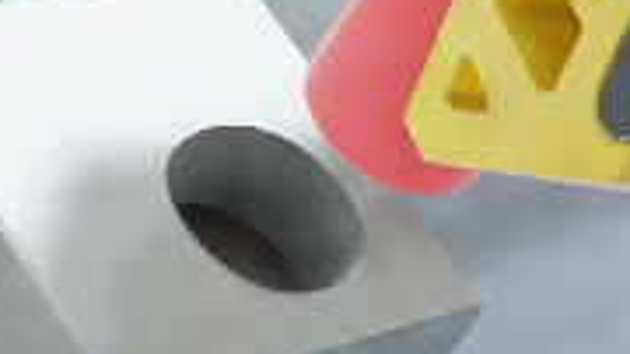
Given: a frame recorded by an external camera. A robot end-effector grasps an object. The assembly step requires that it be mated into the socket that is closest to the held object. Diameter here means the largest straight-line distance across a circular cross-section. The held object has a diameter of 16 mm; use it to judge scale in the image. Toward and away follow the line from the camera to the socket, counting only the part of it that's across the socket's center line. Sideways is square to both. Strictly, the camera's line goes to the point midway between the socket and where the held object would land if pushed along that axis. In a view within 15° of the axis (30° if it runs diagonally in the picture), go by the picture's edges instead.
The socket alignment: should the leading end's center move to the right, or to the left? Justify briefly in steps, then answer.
Leading end at (391, 122), socket at (266, 207)
Gap along the axis ≈ 10.9 mm
Pushed straight in, it lands at (332, 208)
Its miss has a component of 55.3 px to the right
Scale that way ≈ 12.32 px/mm
Offset = 55.3 / 12.32 = 4.5 mm
Final answer: left

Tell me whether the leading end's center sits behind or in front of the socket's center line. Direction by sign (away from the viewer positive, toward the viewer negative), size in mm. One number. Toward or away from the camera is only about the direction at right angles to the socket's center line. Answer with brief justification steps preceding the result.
Leading end at (391, 122), socket at (266, 207)
Gap along the axis ≈ 10.9 mm
Pushed straight in, it lands at (332, 208)
Its miss has a component of 36.5 px away from the viewer
Scale that way ≈ 7.95 px/mm
Offset = 36.5 / 7.95 = 4.6 mm
Final answer: 4.6

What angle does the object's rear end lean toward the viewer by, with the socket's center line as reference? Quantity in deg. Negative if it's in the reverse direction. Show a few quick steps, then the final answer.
Leading end at (391, 122)
10 mm back along its center line: (447, 39)
If it were straight, that would be at (447, 41)
The difference has a component of 1.0 px away from the viewer
At about 7.77 px/mm, that's 1.0 / 7.77 = 0.1 mm
Its rear end leans asin(0.1 / 10) = 1° that way, so its leading end points toward the viewer
Final answer: -1
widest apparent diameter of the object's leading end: 202 px
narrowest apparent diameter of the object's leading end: 124 px
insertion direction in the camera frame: [-0.45, 0.60, 0.66]
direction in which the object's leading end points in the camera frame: [-0.45, 0.61, 0.65]
